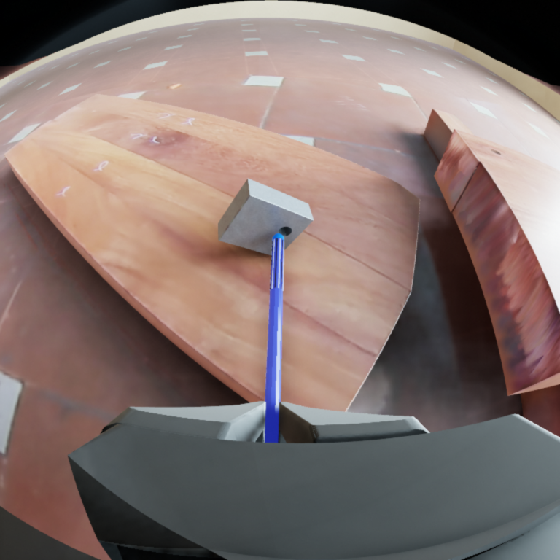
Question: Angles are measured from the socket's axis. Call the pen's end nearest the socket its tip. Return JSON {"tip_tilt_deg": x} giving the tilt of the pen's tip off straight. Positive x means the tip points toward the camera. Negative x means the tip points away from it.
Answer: {"tip_tilt_deg": -3}
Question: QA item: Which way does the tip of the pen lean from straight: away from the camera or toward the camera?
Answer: The tip leans 3° away from the camera.
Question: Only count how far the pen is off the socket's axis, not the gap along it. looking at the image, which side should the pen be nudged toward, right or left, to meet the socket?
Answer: right
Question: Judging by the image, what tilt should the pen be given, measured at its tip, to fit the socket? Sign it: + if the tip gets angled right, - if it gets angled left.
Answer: -10°
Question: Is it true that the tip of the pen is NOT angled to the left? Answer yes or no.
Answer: yes
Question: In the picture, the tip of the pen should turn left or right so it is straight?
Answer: left
